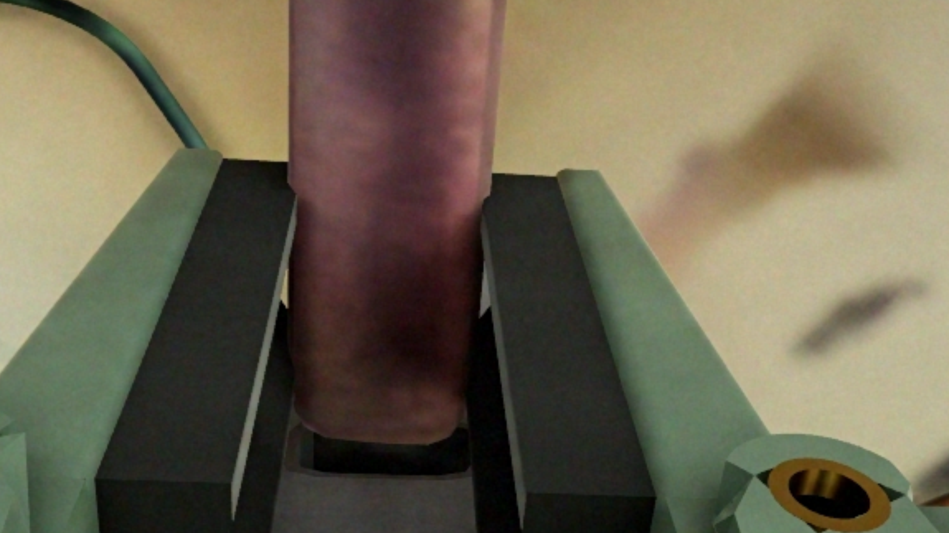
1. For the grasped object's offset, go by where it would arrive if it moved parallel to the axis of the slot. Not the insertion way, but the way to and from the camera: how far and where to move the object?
2.6 mm farther from the camera
